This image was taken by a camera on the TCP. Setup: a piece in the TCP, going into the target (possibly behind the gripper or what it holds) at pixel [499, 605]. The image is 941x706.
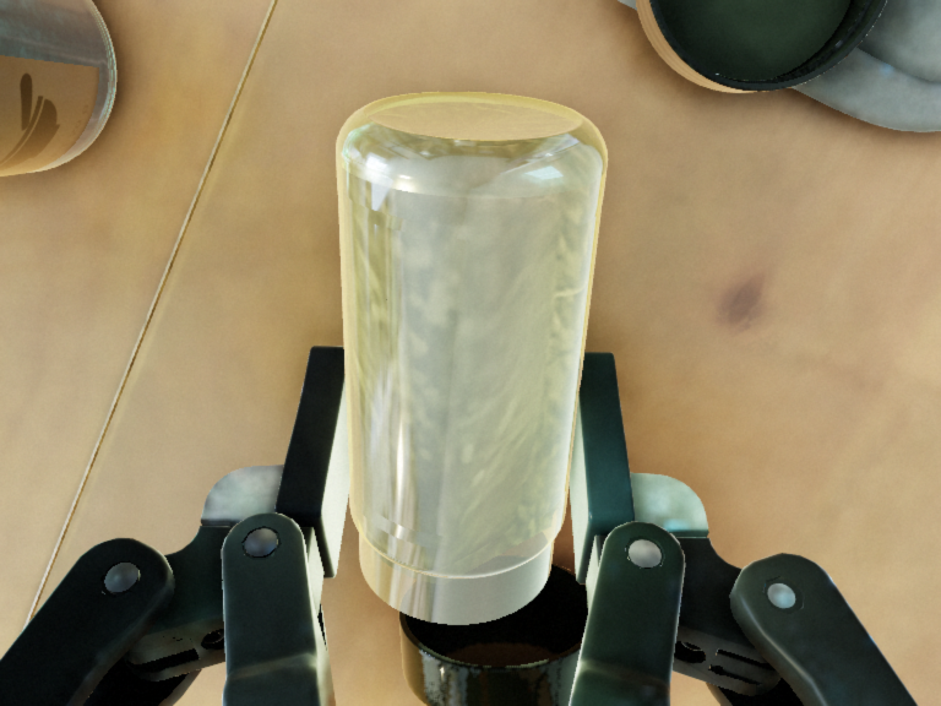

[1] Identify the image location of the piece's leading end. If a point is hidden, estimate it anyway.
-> (456, 551)

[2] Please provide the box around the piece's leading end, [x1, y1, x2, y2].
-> [359, 492, 551, 624]

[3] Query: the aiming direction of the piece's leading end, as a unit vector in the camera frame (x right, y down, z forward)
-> [-0.04, 0.88, 0.48]

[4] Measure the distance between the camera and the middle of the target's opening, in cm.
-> 18.6 cm

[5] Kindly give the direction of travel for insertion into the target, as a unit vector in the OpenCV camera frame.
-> [0.03, 0.96, 0.27]

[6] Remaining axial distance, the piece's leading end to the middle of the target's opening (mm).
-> 15.6 mm

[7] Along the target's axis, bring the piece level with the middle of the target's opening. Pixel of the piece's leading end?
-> (458, 617)

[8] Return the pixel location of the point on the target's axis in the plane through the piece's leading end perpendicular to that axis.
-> (498, 540)

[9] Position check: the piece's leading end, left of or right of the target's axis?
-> left

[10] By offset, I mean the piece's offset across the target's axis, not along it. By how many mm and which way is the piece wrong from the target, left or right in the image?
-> 8.9 mm left

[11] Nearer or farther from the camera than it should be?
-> nearer

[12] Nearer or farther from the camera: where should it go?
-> farther

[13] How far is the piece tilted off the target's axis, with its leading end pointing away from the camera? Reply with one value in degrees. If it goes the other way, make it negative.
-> 12.5
